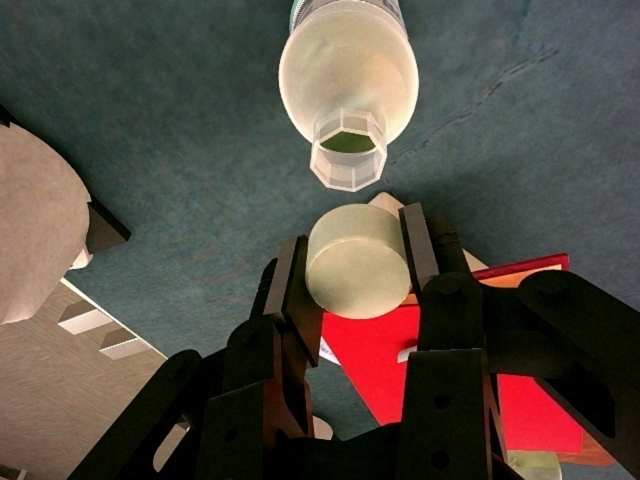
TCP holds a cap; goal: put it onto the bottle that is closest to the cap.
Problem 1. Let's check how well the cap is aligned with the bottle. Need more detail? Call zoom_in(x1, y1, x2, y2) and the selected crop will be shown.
zoom_in(210, 60, 480, 330)
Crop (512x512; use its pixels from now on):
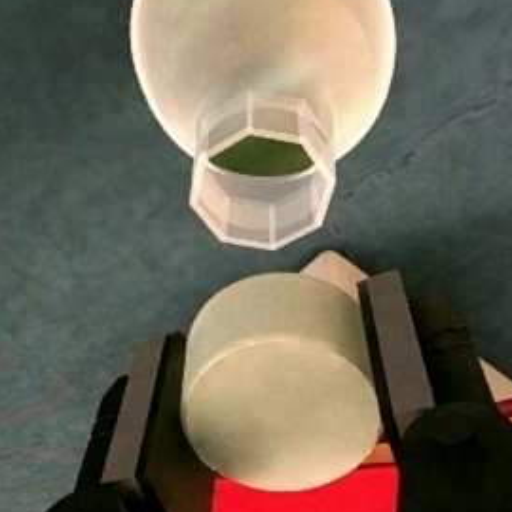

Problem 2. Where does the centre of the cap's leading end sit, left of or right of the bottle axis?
Right

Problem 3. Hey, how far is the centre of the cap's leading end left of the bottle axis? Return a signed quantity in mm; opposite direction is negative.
-3.1

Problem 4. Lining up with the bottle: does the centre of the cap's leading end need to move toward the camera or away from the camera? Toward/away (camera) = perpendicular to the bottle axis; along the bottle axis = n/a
Toward

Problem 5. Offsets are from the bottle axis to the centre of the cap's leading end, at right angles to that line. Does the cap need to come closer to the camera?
Yes.

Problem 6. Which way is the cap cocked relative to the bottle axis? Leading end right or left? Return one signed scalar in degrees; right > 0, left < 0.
+0.3

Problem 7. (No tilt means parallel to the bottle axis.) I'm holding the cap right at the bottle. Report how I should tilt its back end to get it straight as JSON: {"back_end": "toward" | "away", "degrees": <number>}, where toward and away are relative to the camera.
{"back_end": "away", "degrees": 10.4}

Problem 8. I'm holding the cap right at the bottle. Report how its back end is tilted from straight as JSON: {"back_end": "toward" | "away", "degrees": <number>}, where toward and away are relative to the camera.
{"back_end": "toward", "degrees": 10.4}
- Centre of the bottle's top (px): (261, 192)
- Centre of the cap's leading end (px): (280, 356)
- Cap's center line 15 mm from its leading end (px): (281, 412)
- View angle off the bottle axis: 33.9°

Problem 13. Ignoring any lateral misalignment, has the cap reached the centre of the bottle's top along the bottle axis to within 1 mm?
No
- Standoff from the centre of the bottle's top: 26.6 mm
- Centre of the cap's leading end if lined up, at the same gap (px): (261, 290)
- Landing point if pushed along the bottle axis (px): (278, 256)
